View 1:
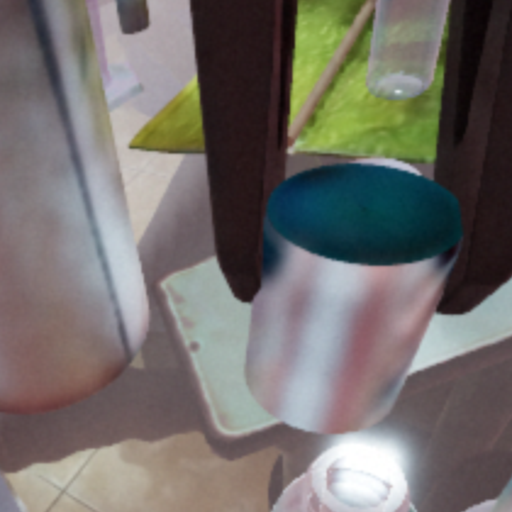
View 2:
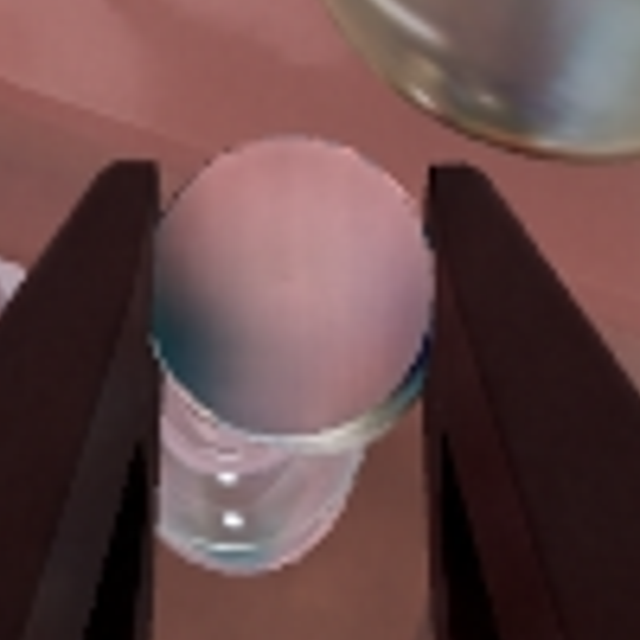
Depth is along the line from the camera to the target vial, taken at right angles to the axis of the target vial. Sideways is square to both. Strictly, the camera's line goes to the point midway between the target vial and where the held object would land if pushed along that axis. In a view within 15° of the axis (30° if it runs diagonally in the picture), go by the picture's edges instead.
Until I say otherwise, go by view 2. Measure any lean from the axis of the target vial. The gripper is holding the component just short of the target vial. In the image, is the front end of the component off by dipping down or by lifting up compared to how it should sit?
up

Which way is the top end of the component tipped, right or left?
It's tipped left.

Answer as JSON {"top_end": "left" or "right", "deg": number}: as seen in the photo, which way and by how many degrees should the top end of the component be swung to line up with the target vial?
{"top_end": "right", "deg": 6}

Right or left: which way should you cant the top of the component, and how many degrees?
Right, 6 degrees

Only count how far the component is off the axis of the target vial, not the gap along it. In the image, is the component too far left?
No

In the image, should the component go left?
Yes

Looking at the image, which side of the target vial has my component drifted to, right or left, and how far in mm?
Right, 6.4 mm
